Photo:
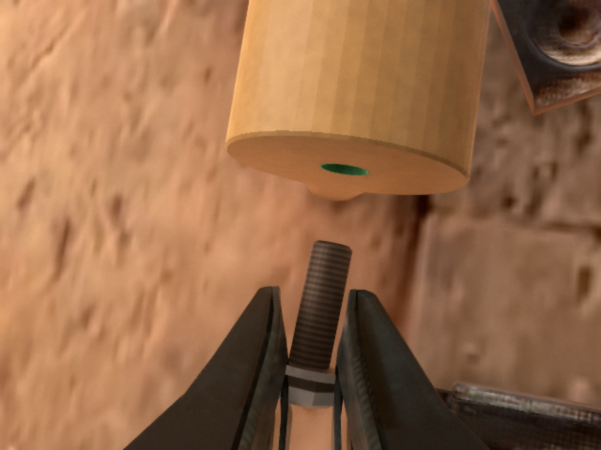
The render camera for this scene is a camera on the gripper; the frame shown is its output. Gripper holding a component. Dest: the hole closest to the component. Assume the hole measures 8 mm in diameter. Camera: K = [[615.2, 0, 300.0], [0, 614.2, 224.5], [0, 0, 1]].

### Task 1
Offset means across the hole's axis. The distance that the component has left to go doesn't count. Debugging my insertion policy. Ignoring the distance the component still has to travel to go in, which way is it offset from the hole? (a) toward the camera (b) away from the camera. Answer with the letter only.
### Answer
a
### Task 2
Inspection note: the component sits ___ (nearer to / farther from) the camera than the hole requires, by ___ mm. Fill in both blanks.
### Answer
Nearer to, 1.9 mm
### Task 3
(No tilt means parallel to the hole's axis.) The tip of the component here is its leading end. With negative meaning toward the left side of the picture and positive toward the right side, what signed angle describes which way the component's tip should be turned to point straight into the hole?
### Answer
-3.1°
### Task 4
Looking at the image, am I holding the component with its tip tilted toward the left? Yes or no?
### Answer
No
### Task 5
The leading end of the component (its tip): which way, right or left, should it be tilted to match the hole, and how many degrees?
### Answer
Left, 3.1°
